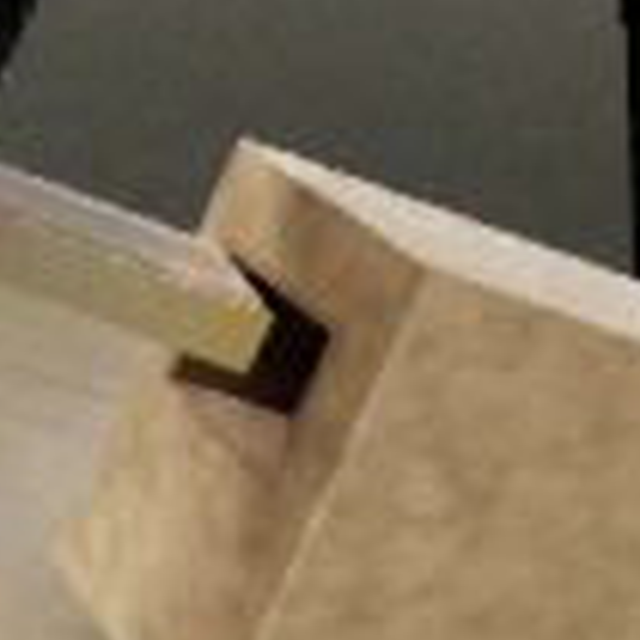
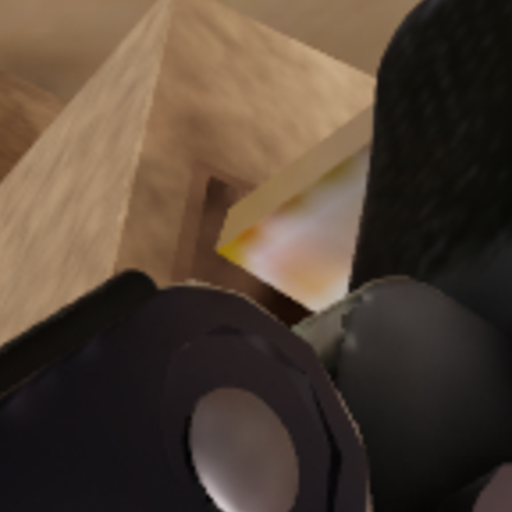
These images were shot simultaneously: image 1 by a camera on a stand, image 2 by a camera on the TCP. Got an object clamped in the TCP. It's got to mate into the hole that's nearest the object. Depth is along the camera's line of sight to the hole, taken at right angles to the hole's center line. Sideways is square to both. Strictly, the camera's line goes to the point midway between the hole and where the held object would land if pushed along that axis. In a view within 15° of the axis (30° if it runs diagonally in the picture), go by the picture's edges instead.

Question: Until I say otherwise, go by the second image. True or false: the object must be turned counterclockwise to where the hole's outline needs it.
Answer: True
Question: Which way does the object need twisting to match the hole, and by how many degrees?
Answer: Counterclockwise, 9°
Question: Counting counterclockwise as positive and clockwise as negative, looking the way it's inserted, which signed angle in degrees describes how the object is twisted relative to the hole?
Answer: -9°
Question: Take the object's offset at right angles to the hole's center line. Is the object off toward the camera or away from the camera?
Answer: toward the camera
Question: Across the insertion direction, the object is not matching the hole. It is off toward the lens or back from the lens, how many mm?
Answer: Toward the lens, 4.5 mm.
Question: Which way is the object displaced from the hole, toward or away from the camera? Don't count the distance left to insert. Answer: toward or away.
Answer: toward
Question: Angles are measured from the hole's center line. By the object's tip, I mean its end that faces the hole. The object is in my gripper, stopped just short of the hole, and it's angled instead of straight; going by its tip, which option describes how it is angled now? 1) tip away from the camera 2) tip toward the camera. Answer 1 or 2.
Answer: 2
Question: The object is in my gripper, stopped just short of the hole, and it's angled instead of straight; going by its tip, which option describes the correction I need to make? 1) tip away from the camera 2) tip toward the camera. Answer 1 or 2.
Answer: 1
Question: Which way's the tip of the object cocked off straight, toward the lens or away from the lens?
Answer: Toward
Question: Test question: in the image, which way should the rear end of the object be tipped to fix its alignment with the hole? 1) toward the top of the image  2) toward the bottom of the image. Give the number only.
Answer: 1
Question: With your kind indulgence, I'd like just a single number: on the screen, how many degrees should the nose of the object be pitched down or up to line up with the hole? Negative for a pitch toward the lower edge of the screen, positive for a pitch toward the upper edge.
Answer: -6°
